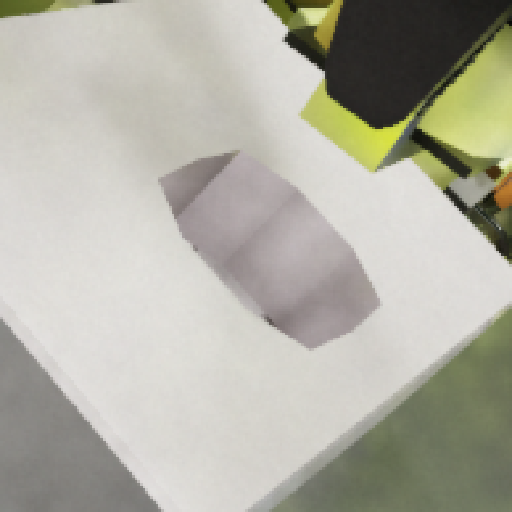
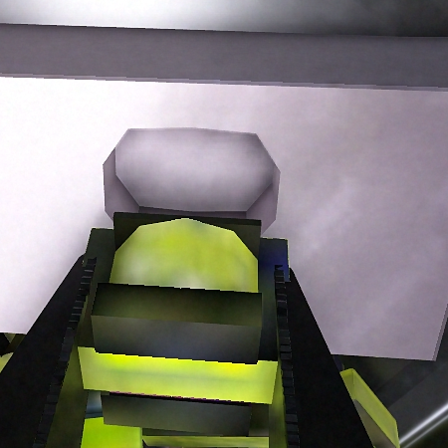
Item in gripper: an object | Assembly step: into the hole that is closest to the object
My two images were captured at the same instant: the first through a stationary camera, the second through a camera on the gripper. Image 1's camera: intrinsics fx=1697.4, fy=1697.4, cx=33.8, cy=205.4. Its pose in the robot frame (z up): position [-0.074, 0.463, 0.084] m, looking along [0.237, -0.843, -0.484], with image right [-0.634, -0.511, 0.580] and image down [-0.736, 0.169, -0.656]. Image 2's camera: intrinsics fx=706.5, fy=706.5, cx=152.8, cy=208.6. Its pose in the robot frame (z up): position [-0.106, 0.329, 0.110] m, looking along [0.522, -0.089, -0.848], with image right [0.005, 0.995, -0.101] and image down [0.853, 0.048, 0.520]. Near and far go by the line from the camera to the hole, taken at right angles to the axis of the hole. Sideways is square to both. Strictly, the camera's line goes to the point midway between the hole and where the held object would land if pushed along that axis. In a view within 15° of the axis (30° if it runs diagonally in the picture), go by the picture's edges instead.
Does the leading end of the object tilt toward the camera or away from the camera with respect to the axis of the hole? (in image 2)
toward
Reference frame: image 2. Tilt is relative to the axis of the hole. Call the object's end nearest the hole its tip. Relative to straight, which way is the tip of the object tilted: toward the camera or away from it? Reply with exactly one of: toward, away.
toward
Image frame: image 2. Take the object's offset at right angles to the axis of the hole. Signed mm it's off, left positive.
-1 mm
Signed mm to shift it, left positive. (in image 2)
1 mm
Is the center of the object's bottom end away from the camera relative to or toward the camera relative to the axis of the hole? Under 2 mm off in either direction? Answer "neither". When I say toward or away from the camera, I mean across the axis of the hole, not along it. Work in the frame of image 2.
neither
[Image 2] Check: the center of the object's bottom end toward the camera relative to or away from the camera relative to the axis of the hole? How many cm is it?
0.0 cm
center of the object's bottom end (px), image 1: x=386, y=125
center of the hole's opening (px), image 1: x=273, y=243
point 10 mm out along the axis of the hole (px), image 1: x=349, y=169
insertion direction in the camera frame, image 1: [-0.58, 0.66, 0.48]
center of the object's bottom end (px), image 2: x=188, y=254
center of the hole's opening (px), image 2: x=189, y=192
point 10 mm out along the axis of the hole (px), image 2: x=185, y=229
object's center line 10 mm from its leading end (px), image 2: x=181, y=315
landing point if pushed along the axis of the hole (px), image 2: x=194, y=194
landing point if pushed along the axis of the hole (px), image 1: x=268, y=242
